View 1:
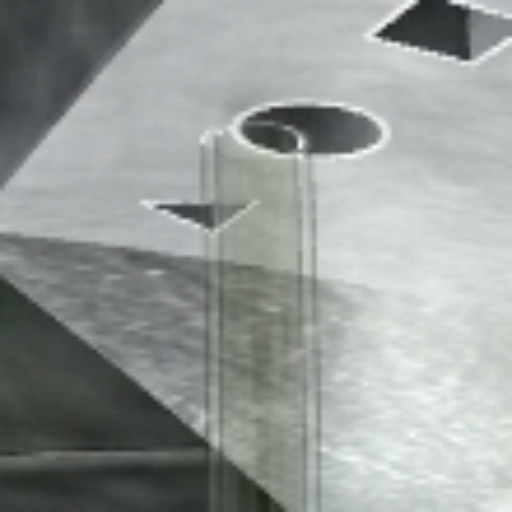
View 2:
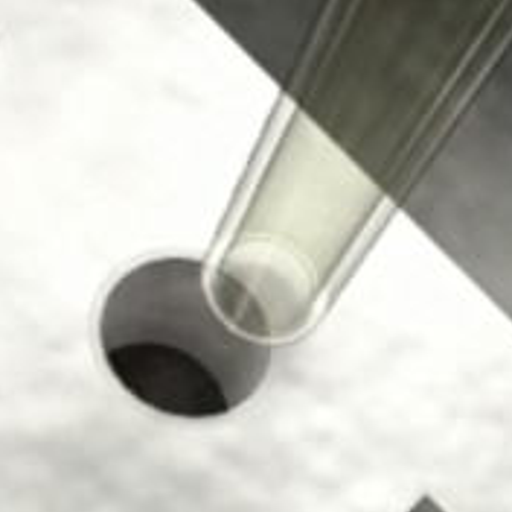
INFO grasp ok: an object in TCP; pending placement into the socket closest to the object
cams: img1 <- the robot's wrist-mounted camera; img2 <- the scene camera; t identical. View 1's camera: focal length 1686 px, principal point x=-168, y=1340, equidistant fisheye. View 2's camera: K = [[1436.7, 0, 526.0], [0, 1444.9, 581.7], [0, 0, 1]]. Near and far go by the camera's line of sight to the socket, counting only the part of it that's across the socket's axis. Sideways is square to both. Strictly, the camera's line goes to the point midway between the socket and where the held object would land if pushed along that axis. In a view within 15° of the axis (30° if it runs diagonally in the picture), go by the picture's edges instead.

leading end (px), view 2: x=264, y=287
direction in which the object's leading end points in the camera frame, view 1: [0.01, -0.95, -0.30]
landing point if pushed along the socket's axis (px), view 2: x=256, y=302
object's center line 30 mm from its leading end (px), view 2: x=377, y=88
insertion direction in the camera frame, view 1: [0.00, -0.95, -0.31]
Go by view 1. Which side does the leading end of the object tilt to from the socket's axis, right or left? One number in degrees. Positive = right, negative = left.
0
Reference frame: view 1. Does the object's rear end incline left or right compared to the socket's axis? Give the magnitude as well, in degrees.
0°
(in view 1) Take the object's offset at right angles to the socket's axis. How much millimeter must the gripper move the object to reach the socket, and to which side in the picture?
5.2 mm to the right
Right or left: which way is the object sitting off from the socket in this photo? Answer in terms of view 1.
left
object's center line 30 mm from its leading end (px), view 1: x=262, y=431
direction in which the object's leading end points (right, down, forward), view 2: [-0.40, 0.23, 0.89]
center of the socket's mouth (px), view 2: x=187, y=336
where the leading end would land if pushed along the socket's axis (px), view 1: x=254, y=113
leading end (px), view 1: x=256, y=140
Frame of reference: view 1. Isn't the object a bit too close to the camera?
Yes
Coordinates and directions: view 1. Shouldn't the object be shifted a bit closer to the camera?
No
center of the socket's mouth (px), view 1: x=310, y=131
